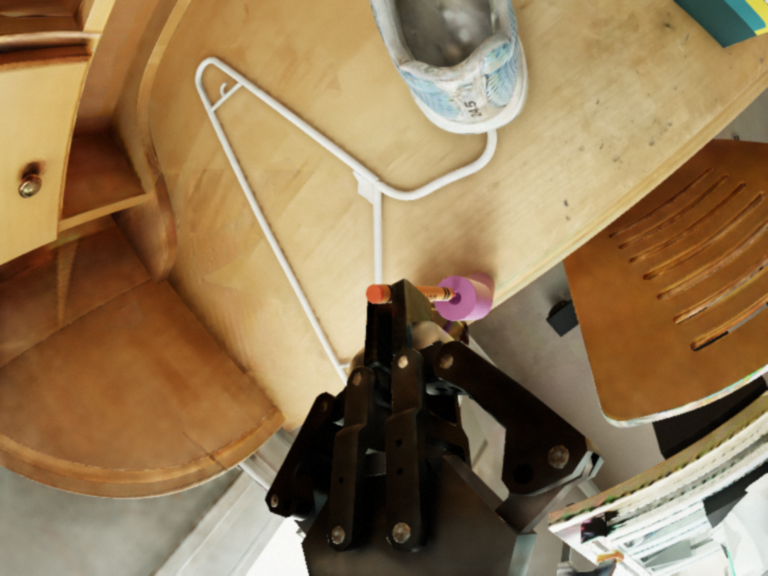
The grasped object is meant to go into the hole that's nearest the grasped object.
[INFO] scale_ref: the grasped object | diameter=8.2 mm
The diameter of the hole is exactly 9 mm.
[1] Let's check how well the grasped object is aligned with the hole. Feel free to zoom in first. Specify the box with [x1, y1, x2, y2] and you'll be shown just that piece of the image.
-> [390, 240, 490, 340]
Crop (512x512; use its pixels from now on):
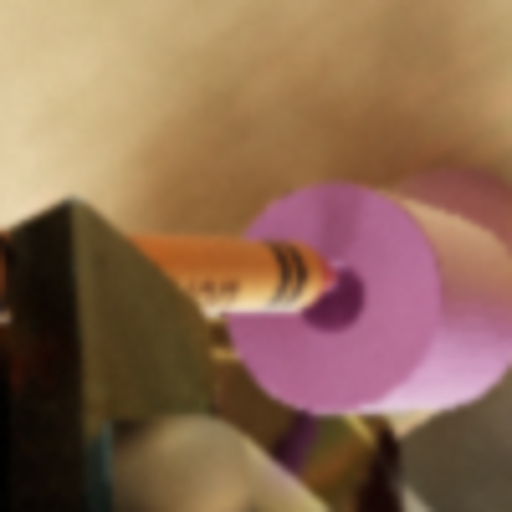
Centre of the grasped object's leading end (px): (324, 275)
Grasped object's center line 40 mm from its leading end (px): (183, 275)
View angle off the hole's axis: 19°
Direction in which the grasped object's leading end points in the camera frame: [0.54, 0.01, 0.84]
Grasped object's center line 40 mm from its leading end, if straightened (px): (199, 253)
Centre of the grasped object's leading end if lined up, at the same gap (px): (324, 296)
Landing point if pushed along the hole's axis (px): (331, 276)
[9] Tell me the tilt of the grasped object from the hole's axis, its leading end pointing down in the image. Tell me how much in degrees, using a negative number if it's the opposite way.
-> -3
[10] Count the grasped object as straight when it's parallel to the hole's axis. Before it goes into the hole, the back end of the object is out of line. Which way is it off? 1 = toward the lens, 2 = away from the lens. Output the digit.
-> 2
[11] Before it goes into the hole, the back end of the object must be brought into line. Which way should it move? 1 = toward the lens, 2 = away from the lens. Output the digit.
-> 1
